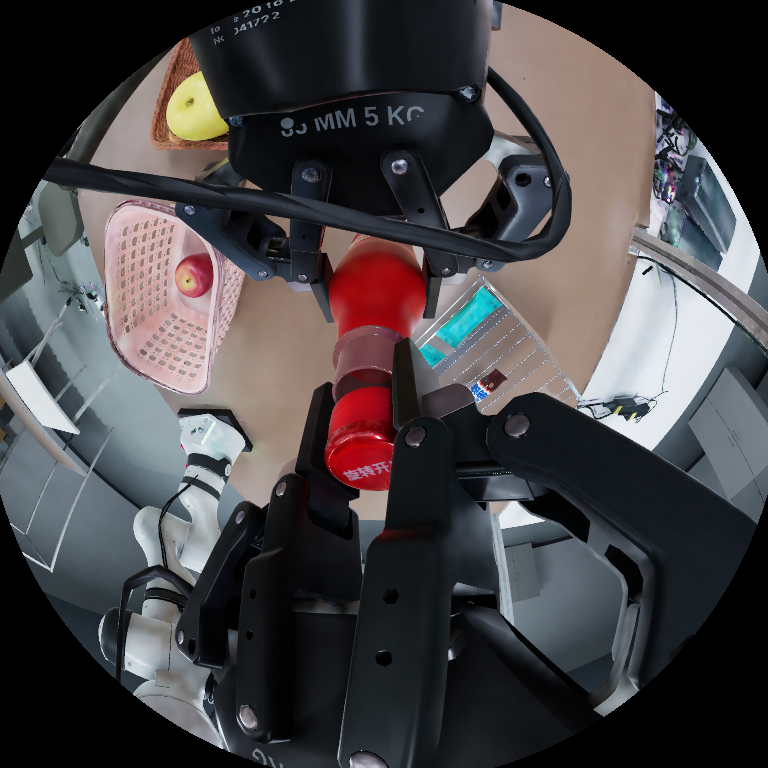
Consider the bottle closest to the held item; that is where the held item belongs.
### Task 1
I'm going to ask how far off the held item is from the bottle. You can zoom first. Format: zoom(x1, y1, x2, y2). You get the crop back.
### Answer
zoom(300, 340, 460, 500)
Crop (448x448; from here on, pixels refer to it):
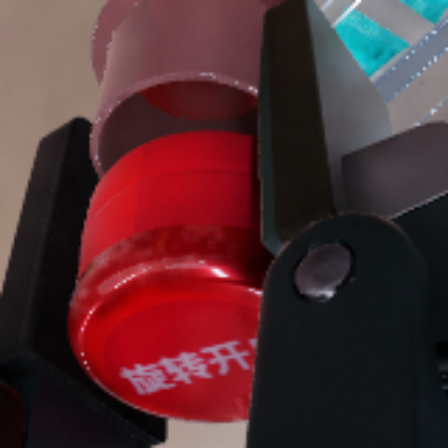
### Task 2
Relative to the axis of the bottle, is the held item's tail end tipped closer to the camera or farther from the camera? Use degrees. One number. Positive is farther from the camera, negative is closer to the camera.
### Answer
-4.6
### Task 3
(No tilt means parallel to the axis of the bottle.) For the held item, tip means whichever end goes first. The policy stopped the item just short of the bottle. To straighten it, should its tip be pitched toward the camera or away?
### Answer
Its tip should be pitched toward the camera.
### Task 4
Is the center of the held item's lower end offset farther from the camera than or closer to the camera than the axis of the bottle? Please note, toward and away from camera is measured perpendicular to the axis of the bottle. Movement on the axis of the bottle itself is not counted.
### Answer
farther
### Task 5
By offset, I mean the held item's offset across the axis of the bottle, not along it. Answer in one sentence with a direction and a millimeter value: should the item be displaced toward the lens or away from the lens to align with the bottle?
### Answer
It should be displaced 7.6 mm toward the lens.
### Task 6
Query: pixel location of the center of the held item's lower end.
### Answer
(212, 224)
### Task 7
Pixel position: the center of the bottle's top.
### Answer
(195, 158)
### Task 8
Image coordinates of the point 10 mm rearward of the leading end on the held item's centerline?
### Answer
(209, 291)
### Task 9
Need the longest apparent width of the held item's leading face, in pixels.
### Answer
245
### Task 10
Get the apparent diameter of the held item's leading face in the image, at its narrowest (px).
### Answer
174
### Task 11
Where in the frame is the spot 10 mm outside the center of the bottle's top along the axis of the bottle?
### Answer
(190, 228)
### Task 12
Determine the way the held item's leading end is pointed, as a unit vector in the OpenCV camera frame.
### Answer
[0.01, -0.61, 0.79]
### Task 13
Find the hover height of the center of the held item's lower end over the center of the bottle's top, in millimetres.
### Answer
2.9
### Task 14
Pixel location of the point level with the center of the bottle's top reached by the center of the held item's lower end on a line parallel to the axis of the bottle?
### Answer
(213, 205)
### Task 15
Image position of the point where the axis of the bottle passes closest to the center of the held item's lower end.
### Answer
(194, 177)
